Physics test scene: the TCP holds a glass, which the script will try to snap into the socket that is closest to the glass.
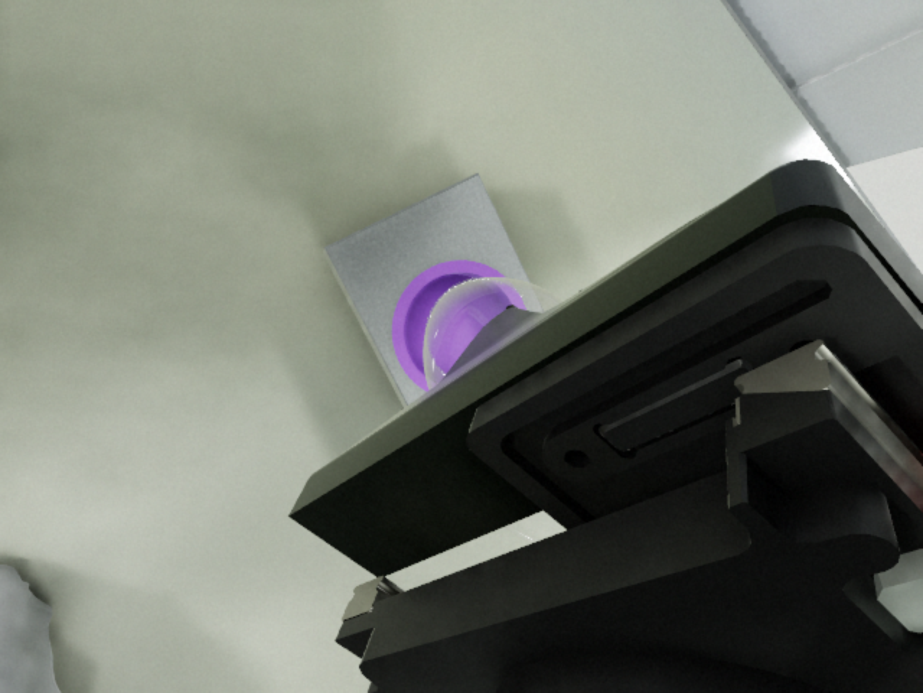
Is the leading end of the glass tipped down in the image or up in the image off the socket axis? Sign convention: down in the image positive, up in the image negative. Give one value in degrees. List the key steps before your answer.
Leading end at [481, 333]
10 mm back along its center line: [486, 339]
If it were straight, that would be at [487, 334]
The difference has a component of 5.1 px down in the image
At about 2.49 px/mm, that's 5.1 / 2.49 = 2.0 mm
Its rear end leans asin(2.0 / 10) = 12° that way, so its leading end points up in the image
So: -12
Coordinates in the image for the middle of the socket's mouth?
[462, 330]
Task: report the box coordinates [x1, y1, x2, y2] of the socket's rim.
[404, 272, 517, 388]
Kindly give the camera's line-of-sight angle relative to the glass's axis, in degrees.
18°
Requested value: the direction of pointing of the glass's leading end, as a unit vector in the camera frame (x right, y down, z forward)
[-0.18, -0.25, 0.95]
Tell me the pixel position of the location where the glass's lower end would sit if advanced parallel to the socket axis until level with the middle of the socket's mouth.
[461, 330]
